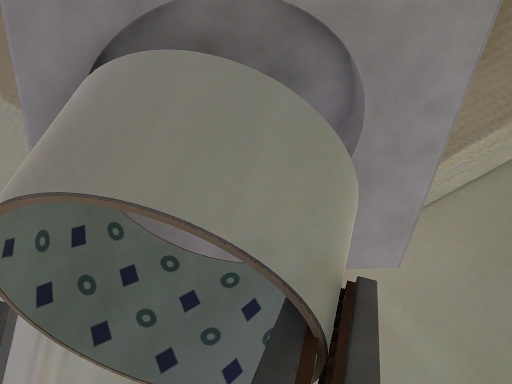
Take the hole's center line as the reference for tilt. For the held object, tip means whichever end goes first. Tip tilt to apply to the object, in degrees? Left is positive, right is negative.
+22°
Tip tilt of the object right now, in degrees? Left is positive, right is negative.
-22°
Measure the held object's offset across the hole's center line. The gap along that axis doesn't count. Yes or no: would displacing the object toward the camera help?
No
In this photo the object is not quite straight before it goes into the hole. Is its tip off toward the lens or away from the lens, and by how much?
Toward the lens, 6°
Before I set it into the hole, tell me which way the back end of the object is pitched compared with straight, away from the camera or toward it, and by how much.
Away from the camera by 6°
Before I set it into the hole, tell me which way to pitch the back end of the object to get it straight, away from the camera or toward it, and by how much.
Toward the camera by 6°
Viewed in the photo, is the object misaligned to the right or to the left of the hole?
Left
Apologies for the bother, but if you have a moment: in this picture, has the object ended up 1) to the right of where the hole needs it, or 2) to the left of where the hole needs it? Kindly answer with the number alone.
2
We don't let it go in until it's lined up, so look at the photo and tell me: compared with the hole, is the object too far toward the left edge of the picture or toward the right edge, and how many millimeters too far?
Toward the left edge, 6.2 mm
